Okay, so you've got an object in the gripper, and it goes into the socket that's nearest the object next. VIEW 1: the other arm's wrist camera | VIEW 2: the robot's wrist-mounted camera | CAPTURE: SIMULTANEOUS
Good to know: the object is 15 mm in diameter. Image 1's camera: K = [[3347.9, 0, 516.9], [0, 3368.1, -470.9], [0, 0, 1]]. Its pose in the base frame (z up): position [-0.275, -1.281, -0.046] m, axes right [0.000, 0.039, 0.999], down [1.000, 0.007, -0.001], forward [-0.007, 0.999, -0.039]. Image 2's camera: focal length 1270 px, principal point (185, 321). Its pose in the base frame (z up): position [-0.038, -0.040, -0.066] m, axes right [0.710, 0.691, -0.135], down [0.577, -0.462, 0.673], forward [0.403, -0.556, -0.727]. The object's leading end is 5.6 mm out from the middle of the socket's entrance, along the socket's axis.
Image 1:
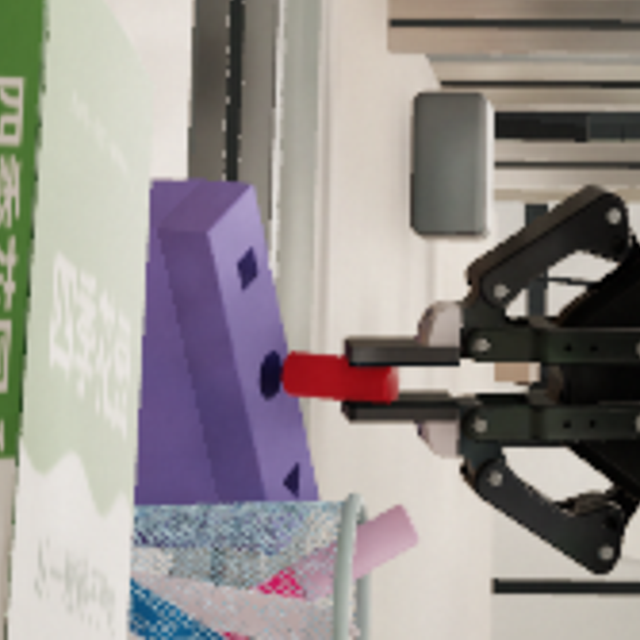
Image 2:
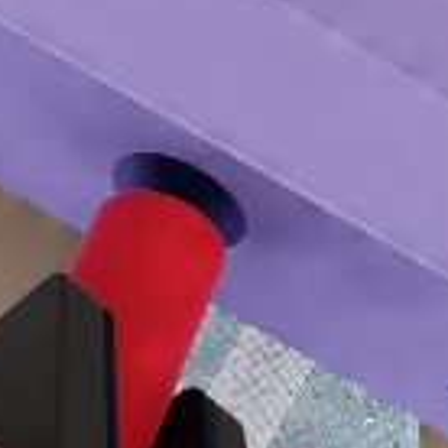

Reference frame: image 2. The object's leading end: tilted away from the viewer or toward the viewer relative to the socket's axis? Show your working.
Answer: Leading end at (163, 232)
10 mm back along its center line: (131, 303)
If it were straight, that would be at (123, 305)
The difference has a component of 4.7 px toward the viewer
At about 4.1 px/mm, that's 4.7 / 4.1 = 1.1 mm
Its rear end leans asin(1.1 / 10) = 6° that way, so its leading end points away from the viewer
So: Away
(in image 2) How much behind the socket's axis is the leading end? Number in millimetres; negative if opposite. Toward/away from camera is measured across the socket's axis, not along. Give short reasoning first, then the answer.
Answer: Image 2: leading end at (163, 232), socket at (178, 202)
Image 1: leading end at (288, 373), socket at (271, 375)
Let g be the gap along the axis, d the offset away from image 2's camera, and s the offset to the right in image 2
s ≈ 0.0 mm
In image 2 it looks 3.6 mm out along the axis: 0.86 g + 0.51 d = 3.6
In image 1 it looks 5.8 mm out along the axis: 0.87 g - 0.38 d + 0.31 s = 5.8
Solving: g = 5.6 mm, d = -2.4 mm
So: -2.4
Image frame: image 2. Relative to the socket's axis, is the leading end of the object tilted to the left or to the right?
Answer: Left
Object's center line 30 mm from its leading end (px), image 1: (368, 380)
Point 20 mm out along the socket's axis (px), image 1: (320, 381)
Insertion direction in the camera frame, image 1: [-0.90, 0.00, 0.44]
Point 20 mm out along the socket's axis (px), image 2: (101, 347)
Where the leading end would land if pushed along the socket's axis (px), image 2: (184, 192)
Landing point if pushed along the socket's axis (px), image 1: (274, 371)
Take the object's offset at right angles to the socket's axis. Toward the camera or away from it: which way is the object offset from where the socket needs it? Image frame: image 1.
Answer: Away
